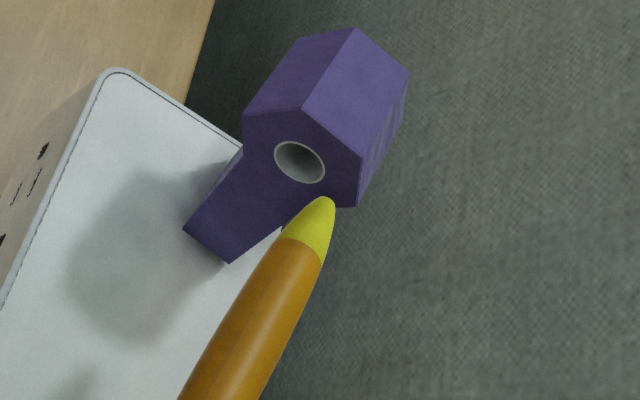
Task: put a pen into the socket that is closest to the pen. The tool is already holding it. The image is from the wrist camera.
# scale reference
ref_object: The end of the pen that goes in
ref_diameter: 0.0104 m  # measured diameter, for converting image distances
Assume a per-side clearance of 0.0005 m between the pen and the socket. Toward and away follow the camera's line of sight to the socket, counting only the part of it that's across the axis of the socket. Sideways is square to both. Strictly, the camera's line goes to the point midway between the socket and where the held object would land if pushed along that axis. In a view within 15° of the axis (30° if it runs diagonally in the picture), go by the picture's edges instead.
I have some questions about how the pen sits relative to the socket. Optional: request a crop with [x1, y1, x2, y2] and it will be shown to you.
[180, 80, 450, 350]
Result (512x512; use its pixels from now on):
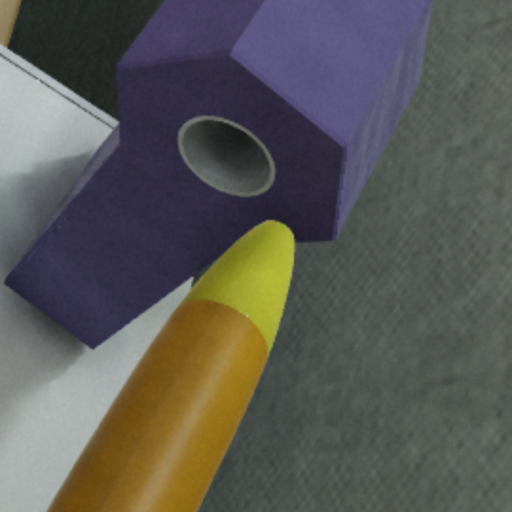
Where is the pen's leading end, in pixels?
(277, 233)
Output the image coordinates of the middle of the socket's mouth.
(226, 157)
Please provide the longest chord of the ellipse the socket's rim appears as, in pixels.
96
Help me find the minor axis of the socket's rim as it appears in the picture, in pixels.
60
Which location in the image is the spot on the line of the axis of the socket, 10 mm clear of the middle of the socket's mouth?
(189, 215)
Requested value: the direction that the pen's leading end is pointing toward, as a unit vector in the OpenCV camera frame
[0.37, -0.66, 0.65]
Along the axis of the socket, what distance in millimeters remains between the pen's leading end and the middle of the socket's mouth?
10.3 mm
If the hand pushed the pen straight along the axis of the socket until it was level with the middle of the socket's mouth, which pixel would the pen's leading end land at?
(312, 170)
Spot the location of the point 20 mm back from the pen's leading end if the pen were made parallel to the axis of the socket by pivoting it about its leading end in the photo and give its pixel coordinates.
(199, 370)
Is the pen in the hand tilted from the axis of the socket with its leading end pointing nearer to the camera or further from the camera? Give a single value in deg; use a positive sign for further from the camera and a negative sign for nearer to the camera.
+4
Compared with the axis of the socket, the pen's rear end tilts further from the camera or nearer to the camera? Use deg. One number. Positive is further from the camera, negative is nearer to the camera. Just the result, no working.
-4
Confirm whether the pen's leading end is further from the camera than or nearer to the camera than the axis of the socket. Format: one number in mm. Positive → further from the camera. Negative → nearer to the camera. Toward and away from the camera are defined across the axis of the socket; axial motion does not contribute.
-5.9
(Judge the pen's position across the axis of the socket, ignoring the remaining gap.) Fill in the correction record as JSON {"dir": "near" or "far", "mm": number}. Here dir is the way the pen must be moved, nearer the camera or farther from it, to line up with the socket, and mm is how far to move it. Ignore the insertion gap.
{"dir": "far", "mm": 5.9}
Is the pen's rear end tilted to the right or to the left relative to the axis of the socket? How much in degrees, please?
1° right
